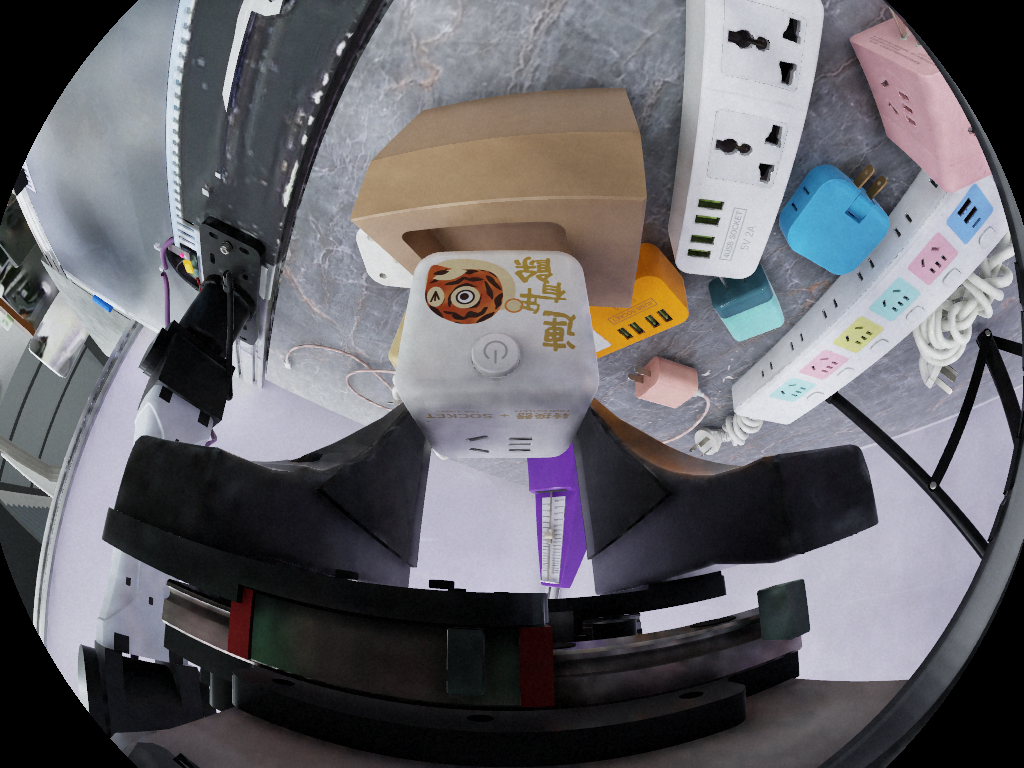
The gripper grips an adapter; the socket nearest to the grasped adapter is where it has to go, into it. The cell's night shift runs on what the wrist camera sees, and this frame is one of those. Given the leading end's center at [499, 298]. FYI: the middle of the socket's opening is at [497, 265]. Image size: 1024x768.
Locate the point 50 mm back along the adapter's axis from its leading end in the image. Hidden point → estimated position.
[498, 415]

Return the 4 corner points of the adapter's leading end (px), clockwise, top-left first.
[428, 249], [569, 248], [553, 336], [448, 336]

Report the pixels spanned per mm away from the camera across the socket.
1.1

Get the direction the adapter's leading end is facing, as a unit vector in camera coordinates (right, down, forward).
[-0.01, -0.89, 0.45]

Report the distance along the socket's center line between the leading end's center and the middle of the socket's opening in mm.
15.0 mm

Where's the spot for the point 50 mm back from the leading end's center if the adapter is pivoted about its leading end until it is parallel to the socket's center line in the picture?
[484, 424]

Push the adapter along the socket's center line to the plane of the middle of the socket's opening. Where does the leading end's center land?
[504, 265]

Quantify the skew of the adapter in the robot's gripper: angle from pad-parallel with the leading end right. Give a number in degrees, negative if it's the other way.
-0.1

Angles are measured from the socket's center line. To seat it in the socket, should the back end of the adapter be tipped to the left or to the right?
left

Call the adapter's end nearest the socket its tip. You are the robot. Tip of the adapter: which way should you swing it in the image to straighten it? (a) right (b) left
a

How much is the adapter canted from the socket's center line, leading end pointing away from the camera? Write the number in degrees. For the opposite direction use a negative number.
18.8

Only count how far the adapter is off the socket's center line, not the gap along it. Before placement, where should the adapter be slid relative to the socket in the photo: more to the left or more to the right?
It should be slid more to the left.

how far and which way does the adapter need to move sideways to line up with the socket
2.7 mm left

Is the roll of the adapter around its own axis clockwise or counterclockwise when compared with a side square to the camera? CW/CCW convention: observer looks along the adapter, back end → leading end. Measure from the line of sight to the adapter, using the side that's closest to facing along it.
counterclockwise

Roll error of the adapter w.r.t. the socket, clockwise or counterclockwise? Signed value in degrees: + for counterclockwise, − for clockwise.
-13.2

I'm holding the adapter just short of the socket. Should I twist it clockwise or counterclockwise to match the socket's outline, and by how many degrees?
Counterclockwise, 13.2 degrees.

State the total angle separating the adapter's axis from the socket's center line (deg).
19.3 degrees
